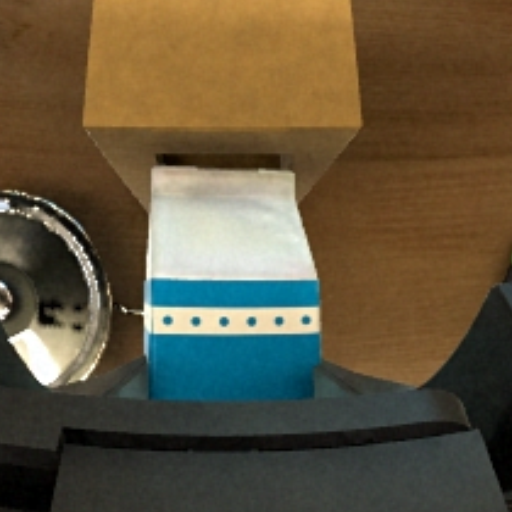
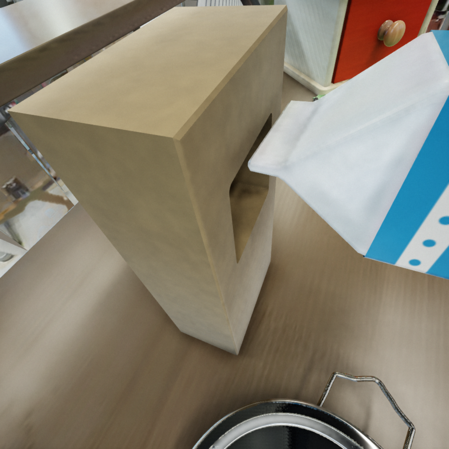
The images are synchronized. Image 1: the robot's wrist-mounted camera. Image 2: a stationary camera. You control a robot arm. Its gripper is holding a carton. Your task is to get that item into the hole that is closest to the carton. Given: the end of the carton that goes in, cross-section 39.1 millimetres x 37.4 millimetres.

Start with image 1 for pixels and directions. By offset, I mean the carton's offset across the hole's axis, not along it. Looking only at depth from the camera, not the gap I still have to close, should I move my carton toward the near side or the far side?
Toward the far side.

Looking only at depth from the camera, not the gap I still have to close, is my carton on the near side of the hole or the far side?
It's on the near side.
